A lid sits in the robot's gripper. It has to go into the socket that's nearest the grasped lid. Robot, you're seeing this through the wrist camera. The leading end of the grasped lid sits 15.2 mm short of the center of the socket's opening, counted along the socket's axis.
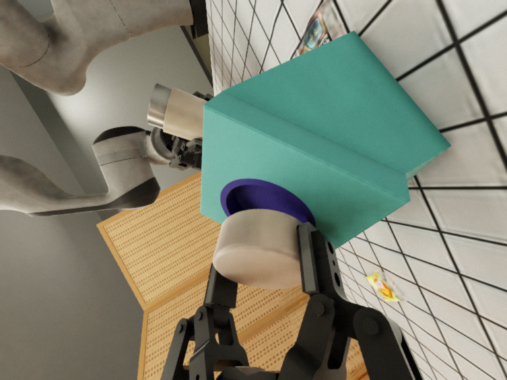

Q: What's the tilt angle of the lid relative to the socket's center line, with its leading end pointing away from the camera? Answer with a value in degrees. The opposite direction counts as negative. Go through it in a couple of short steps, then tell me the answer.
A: Leading end at (264, 236)
20 mm back along its center line: (261, 262)
If it were straight, that would be at (253, 261)
The difference has a component of 0.8 px closer to the camera
At about 0.59 px/mm, that's 0.8 / 0.59 = 1.4 mm
Its tail end leans asin(1.4 / 20) = 4° that way, so its leading end points farther from the camera
So: 4

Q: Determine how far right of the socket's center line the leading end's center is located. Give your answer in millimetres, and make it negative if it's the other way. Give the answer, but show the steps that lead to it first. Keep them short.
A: Leading end at (264, 236), socket at (264, 217)
Gap along the axis ≈ 15.2 mm
Pushed straight in, it lands at (271, 220)
Its miss has a component of 7.6 px right
Scale that way ≈ 1.29 px/mm
Offset = 7.6 / 1.29 = 5.9 mm
So: 5.9

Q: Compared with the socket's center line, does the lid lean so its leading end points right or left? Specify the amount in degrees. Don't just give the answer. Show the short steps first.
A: Leading end at (264, 236)
20 mm back along its center line: (261, 262)
If it were straight, that would be at (253, 261)
The difference has a component of 8.1 px right
At about 1.54 px/mm, that's 8.1 / 1.54 = 5.3 mm
Its tail end leans asin(5.3 / 20) = 15° that way, so its leading end points left
So: 15 degrees left
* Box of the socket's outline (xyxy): [226, 184, 308, 242]
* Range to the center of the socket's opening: 15.3 cm
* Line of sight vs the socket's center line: 56 degrees
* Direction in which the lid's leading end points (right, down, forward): [0.12, -0.71, 0.69]
